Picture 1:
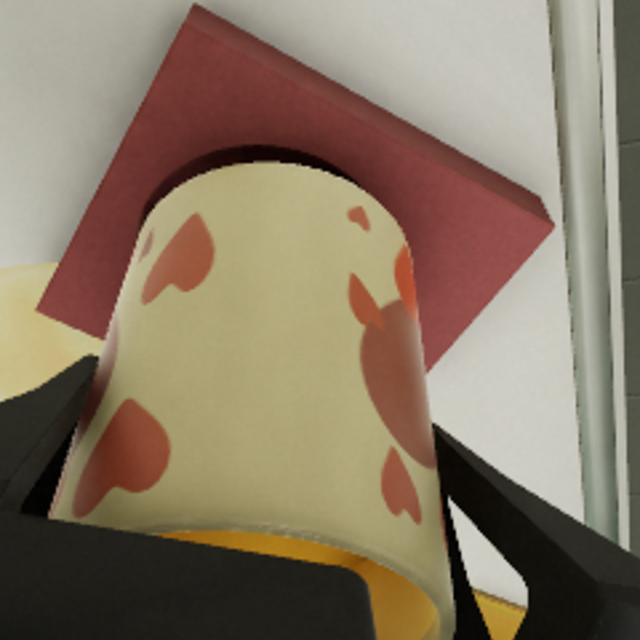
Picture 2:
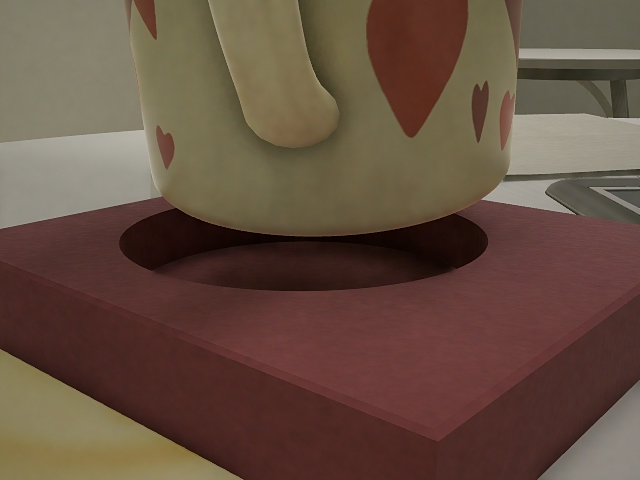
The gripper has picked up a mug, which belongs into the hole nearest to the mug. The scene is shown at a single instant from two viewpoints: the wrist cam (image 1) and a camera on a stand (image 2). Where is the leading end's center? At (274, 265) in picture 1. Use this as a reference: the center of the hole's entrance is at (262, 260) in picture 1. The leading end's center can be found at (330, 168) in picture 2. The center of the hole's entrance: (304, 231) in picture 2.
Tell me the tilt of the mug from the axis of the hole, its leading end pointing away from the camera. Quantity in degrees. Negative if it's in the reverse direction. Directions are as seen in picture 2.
10
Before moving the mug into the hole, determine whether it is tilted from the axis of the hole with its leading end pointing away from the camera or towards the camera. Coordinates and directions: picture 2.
away
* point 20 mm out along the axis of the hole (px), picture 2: (303, 143)
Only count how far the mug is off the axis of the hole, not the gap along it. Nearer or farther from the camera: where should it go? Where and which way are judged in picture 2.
nearer
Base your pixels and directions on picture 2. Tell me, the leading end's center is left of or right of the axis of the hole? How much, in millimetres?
right, 6 mm
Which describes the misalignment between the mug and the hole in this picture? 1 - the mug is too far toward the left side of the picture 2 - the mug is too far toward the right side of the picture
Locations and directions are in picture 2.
2
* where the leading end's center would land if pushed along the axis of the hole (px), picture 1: (276, 240)
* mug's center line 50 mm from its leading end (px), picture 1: (260, 413)
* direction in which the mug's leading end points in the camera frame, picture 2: [0.05, 0.90, 0.43]
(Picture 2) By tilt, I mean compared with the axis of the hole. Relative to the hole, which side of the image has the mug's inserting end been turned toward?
Right
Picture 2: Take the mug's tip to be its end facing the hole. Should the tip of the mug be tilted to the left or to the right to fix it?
The tip should be tilted to the left.
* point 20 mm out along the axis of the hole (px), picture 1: (257, 300)
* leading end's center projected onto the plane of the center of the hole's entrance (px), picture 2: (330, 223)
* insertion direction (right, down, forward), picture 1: [0.02, -0.47, 0.88]
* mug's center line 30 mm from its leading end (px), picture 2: (324, 35)
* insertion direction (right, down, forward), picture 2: [0.00, 0.96, 0.27]
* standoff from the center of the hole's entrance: 13 mm
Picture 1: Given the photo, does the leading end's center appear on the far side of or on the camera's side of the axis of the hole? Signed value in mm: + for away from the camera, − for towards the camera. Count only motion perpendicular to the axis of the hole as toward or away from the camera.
-8
